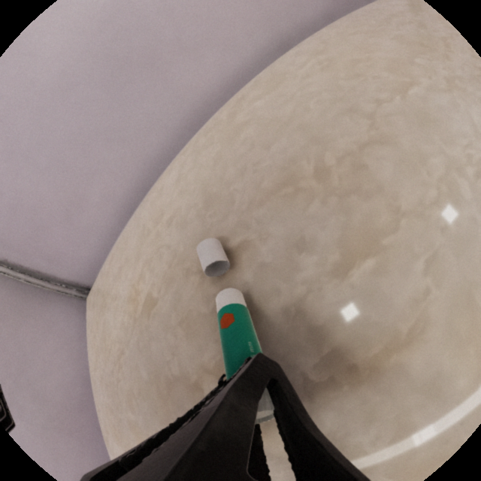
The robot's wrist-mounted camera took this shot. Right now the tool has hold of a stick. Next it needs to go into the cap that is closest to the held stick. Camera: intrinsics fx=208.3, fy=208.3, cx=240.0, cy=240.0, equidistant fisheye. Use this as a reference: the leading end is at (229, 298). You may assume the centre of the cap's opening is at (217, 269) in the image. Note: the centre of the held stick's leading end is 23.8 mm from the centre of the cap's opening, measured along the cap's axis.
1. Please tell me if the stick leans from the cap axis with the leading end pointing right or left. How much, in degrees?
right, 6°

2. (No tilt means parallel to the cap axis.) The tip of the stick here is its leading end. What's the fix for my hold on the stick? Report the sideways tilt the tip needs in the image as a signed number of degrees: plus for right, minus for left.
-6°

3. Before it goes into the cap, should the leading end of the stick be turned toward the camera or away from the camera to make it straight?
toward

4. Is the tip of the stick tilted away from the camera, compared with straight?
Yes

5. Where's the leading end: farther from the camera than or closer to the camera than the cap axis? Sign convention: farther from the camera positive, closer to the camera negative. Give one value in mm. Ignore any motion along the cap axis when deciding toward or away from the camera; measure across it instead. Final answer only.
1.8

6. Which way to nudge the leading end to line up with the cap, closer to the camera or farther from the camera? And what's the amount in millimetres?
closer, 1.8 mm

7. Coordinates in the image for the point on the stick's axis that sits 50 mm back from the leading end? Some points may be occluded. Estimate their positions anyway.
(244, 363)

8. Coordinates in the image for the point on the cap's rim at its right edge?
(229, 264)

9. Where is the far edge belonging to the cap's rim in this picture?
(219, 275)

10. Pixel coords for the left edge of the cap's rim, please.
(204, 273)

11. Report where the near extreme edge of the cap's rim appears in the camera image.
(214, 261)

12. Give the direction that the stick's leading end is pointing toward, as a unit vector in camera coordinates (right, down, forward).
[-0.18, -0.39, 0.90]

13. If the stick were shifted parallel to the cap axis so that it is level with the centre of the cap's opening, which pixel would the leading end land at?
(217, 270)

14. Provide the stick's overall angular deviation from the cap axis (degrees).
27°
